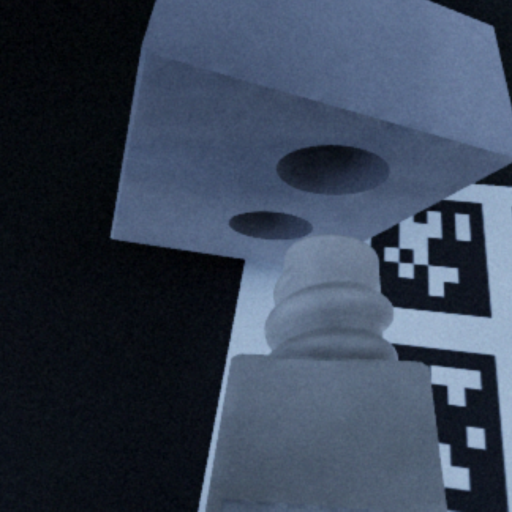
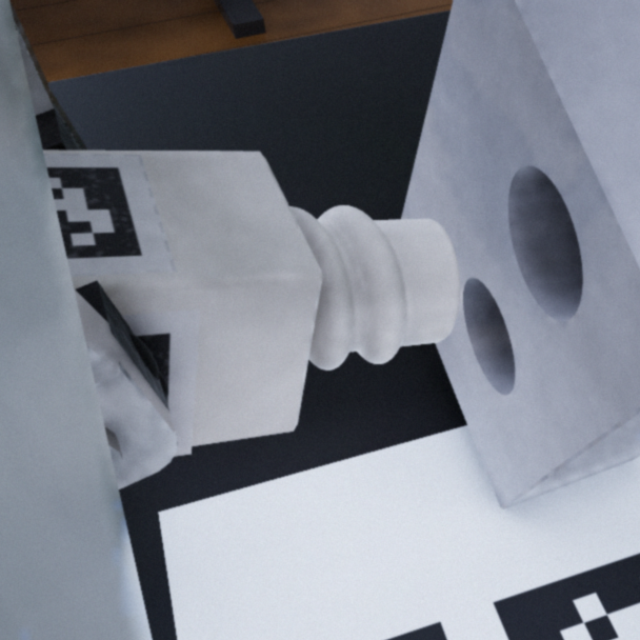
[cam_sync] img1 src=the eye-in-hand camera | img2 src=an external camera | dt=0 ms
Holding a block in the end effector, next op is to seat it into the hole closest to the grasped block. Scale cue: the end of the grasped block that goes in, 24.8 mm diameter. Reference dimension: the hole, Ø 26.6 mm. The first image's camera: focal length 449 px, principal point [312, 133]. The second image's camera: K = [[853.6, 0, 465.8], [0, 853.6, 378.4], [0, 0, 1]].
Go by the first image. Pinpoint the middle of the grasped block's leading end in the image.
[331, 258]

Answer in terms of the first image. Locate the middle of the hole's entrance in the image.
[332, 172]

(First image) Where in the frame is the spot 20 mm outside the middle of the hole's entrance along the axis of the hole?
[330, 257]

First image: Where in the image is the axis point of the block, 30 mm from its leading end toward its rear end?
[327, 419]

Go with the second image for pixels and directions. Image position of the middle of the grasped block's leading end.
[432, 281]

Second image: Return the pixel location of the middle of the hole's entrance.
[542, 245]

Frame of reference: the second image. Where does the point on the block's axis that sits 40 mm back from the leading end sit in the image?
[177, 299]

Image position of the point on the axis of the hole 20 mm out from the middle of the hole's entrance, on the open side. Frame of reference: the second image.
[433, 276]

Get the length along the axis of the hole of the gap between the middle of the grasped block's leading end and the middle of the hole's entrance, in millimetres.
20.1 mm

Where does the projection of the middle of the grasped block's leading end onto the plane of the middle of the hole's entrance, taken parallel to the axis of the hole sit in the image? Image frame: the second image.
[542, 249]

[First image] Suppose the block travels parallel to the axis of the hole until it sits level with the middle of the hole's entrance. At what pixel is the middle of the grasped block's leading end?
[333, 174]

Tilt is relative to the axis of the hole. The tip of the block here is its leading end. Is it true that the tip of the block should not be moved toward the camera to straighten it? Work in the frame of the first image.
No

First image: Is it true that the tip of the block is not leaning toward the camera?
Yes

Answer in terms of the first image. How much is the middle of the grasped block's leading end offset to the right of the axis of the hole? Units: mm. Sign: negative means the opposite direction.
+0.1

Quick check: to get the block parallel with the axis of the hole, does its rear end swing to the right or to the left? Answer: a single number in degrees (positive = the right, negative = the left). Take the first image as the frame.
0

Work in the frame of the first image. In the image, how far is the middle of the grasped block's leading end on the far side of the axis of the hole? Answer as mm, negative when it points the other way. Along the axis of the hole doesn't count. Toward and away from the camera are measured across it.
+0.8

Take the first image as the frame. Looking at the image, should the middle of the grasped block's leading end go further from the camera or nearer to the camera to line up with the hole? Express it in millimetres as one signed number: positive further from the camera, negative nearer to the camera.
-0.8
